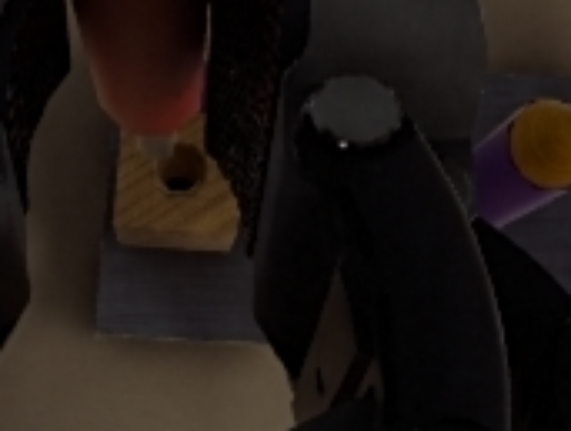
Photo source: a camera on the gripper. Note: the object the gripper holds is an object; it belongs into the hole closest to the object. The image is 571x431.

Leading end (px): (156, 141)
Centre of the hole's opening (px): (179, 169)
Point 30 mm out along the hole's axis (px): (180, 140)
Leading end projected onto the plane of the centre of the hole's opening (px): (157, 164)
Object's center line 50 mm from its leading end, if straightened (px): (151, 72)
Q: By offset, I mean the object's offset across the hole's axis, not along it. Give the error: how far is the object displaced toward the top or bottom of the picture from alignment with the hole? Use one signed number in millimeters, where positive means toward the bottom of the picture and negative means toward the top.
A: -1.5 mm
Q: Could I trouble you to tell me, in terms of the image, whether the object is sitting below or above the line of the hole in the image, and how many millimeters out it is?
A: Above, 1.5 mm
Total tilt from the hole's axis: 0°
